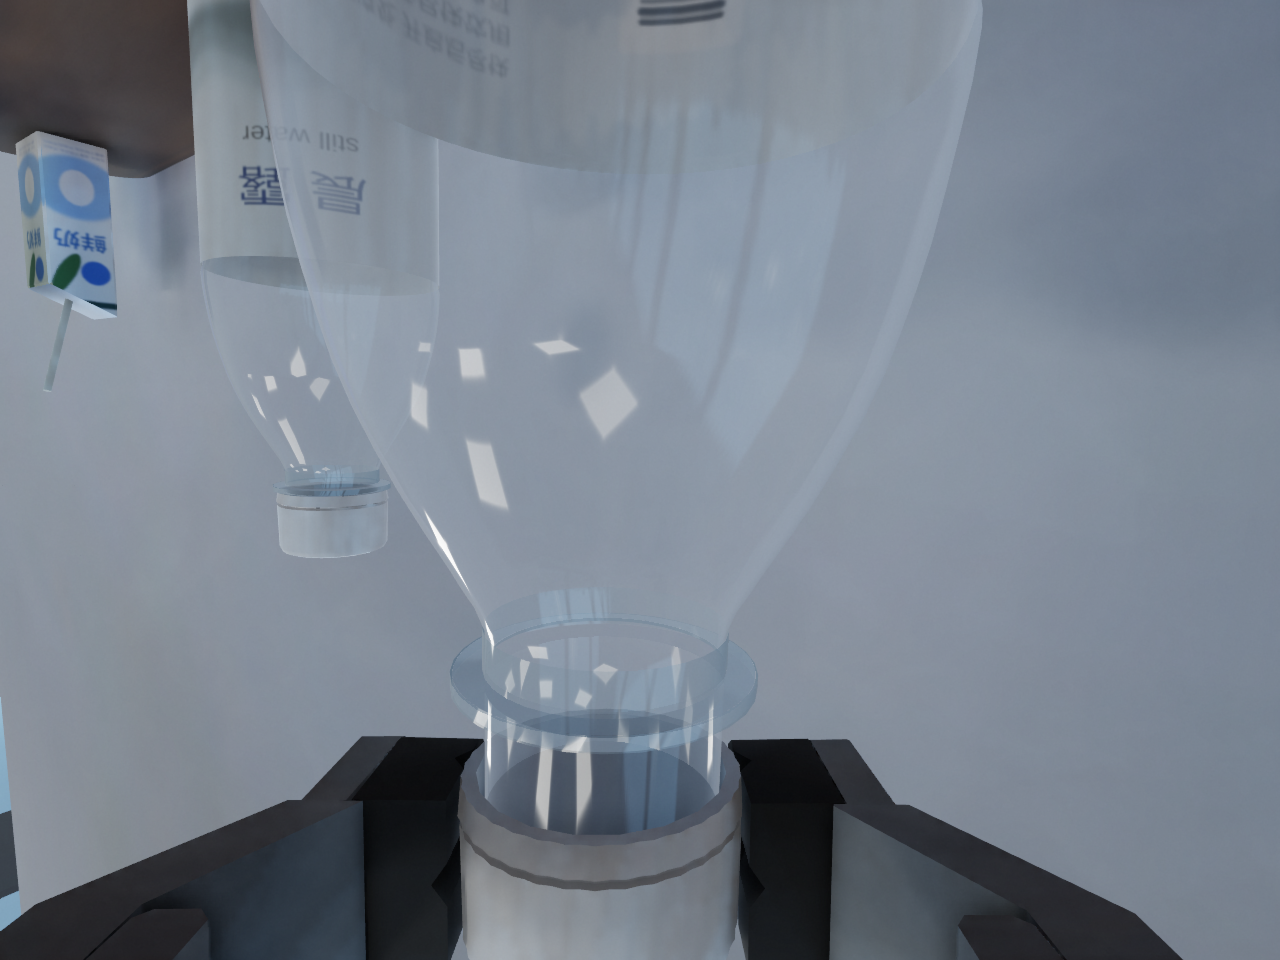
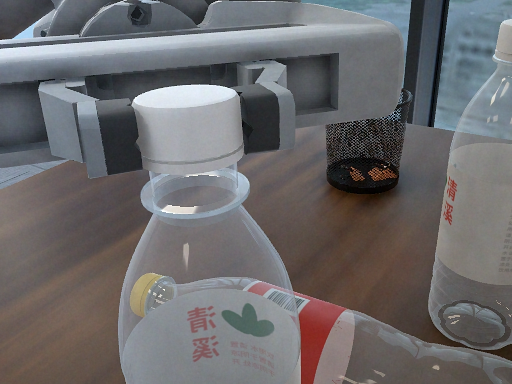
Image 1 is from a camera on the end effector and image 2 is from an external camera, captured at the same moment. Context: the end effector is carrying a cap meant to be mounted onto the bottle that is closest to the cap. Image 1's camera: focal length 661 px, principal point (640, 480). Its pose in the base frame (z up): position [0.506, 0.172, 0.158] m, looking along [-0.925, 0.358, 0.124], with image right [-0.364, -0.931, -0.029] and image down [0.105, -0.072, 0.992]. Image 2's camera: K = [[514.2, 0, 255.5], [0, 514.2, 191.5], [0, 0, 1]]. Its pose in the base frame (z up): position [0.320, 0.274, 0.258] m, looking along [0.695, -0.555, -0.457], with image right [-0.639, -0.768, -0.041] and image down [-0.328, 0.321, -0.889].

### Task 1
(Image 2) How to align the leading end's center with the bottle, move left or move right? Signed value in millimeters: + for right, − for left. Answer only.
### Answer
+0.2
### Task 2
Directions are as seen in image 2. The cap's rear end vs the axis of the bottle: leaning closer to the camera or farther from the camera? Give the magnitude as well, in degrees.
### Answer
farther, 4 degrees
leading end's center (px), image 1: (602, 763)
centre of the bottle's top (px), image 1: (605, 678)
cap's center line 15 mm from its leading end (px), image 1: (601, 892)
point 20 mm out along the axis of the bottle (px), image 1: (601, 845)
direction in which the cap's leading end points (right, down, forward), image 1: [0.01, -1.00, -0.05]
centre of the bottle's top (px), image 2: (195, 185)
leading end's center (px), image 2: (191, 156)
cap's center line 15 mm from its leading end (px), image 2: (186, 106)
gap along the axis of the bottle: 9.9 mm
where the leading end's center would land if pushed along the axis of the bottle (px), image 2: (194, 185)
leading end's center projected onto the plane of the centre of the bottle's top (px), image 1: (604, 679)
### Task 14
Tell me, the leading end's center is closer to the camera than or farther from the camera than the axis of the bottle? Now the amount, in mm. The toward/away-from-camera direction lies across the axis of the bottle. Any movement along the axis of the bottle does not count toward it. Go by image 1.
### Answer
closer, 0.1 mm
